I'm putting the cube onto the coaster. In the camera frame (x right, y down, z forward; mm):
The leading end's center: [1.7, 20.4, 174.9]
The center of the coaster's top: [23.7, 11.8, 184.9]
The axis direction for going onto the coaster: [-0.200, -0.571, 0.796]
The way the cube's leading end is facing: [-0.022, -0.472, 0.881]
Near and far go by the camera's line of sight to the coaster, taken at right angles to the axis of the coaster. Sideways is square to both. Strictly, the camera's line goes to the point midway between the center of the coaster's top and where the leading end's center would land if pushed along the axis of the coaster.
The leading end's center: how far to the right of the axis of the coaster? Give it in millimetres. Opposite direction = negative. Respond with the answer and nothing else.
-23
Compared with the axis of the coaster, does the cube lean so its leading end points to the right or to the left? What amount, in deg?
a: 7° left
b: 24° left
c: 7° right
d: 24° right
c
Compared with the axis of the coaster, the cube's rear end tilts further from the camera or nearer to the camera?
Nearer
